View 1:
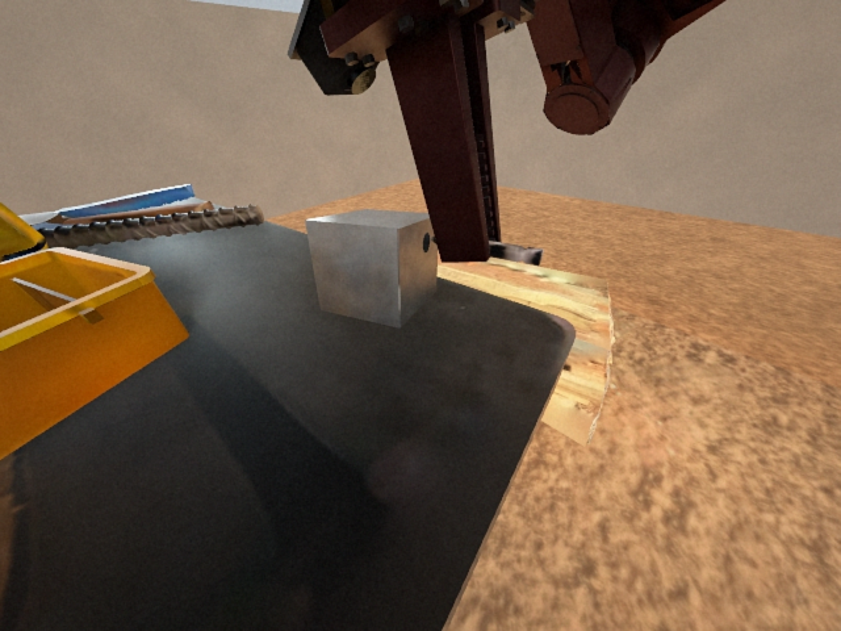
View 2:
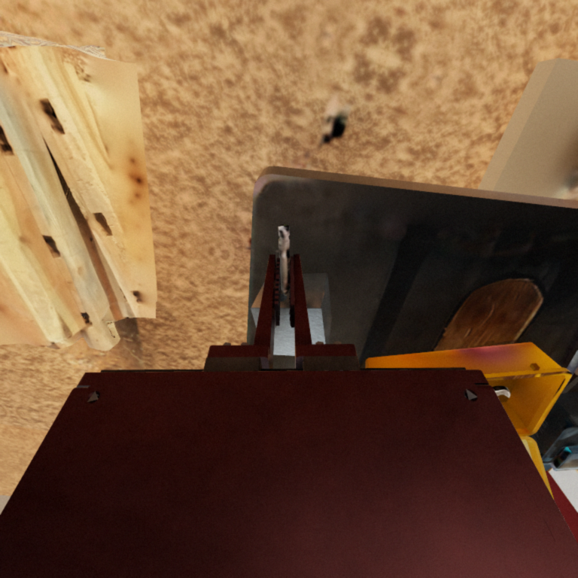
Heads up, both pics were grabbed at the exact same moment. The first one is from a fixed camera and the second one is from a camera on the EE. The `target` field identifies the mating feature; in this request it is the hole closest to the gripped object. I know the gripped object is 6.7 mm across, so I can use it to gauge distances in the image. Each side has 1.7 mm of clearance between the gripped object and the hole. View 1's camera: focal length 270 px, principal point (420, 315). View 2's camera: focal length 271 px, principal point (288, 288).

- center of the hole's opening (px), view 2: (280, 297)
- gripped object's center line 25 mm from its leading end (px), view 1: (480, 247)
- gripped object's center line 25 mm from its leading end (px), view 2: (284, 264)
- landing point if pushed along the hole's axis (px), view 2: (286, 300)
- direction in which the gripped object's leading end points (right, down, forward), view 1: [-0.86, -0.27, 0.43]
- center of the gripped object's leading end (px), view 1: (431, 238)
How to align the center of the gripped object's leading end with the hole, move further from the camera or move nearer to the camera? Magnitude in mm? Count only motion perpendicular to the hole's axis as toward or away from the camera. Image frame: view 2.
5.2 mm further
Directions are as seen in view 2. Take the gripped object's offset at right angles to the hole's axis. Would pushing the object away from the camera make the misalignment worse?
No
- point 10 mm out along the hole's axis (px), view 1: (444, 244)
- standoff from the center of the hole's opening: 4.9 mm
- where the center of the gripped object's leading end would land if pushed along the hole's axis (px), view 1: (422, 237)
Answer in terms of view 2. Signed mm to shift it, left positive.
4.1 mm
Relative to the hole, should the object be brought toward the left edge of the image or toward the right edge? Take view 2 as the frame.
It should be brought toward the left edge.
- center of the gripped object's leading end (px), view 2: (285, 295)
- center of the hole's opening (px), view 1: (426, 242)
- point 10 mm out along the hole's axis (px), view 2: (277, 286)
